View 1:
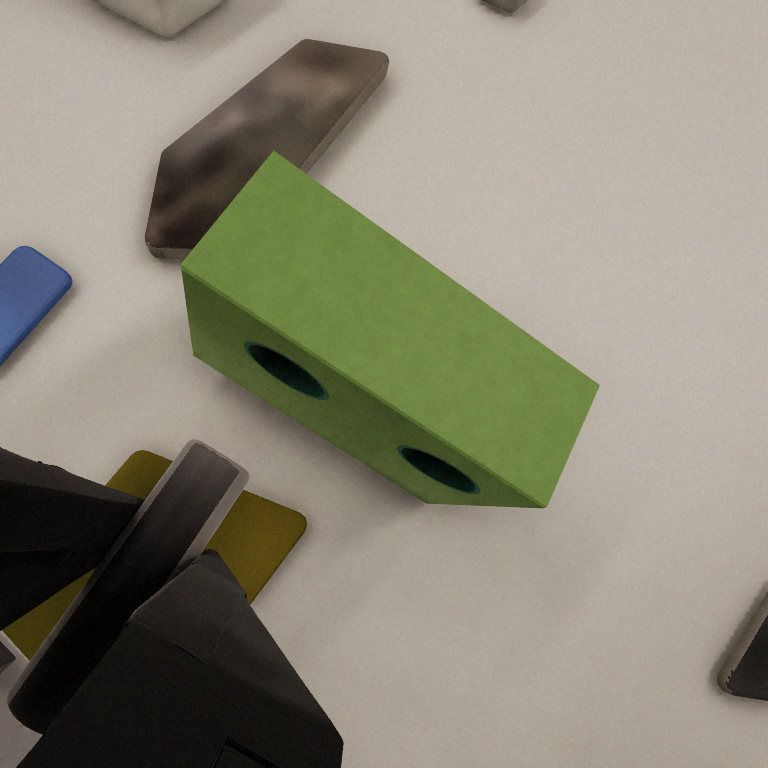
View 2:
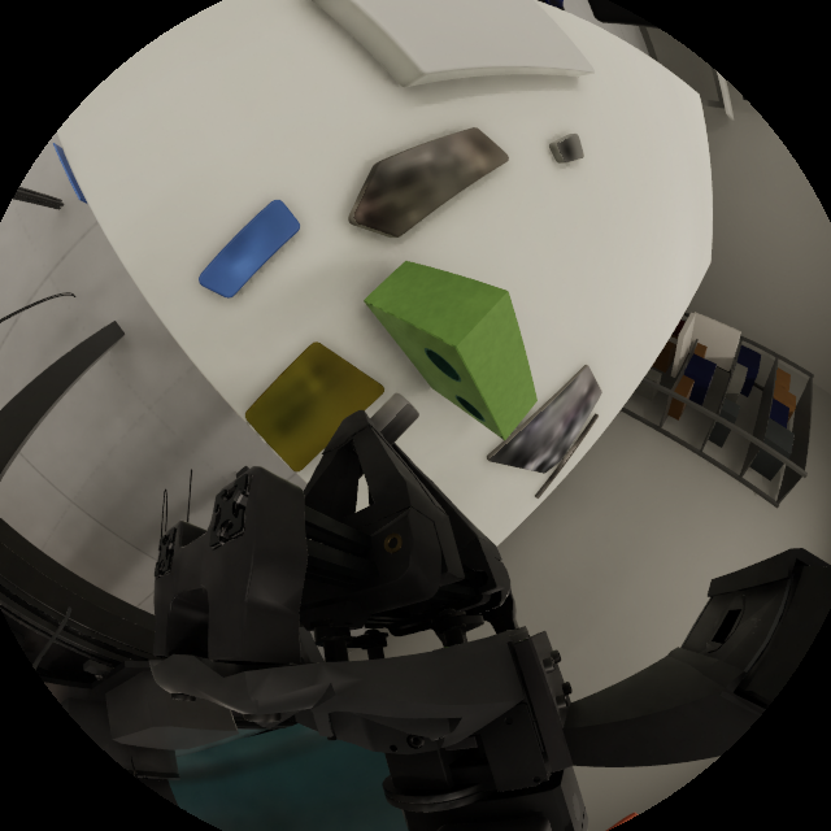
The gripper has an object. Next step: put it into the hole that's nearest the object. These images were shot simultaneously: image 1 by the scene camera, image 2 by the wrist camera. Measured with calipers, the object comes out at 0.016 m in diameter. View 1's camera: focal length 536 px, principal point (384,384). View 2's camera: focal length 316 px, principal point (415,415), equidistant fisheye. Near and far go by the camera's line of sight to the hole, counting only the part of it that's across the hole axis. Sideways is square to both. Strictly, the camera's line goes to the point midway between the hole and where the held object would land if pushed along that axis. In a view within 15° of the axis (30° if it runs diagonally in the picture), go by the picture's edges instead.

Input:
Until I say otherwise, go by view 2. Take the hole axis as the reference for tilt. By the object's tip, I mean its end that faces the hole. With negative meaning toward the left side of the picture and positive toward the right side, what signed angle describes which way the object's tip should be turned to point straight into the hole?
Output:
-2°

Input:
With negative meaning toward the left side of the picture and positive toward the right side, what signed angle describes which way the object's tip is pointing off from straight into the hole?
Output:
+2°

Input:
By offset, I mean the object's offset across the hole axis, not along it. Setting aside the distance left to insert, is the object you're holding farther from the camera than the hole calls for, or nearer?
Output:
Nearer
